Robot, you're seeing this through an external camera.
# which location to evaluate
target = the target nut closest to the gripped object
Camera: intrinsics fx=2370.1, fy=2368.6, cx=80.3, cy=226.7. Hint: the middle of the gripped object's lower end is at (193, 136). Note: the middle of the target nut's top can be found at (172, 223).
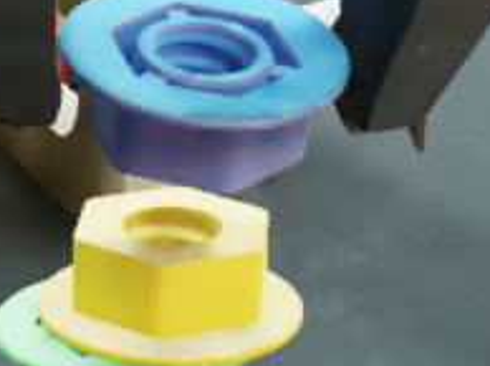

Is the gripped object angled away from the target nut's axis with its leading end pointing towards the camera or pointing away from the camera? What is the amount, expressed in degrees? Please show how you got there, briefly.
If it were straight, the gripped object would be seen about 70° from end-on
It's seen about 60° from end-on
Its upper end leans 70 - 60 = 10° towards the camera, so its leading end points away from the camera
=> away, 10 degrees
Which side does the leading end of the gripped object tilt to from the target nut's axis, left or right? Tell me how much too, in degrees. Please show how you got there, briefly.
Leading end at (193, 136)
10 mm back along its center line: (202, 64)
If it were straight, that would be at (196, 57)
The difference has a component of 6.6 px right
At about 8.38 px/mm, that's 6.6 / 8.38 = 0.8 mm
Its upper end leans asin(0.8 / 10) = 5° that way, so its leading end points left
=> left, 5 degrees
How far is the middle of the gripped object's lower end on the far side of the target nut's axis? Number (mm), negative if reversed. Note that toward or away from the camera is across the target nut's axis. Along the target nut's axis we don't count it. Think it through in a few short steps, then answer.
Leading end at (193, 136), target nut at (172, 223)
Gap along the axis ≈ 15.3 mm
Pushed straight on, it lands at (189, 252)
Its miss has a component of 28.3 px towards the camera
Scale that way ≈ 3.02 px/mm
Offset = 28.3 / 3.02 = 9.4 mm
=> -9.4
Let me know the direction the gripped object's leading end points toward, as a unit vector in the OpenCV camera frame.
[-0.09, 0.84, 0.54]
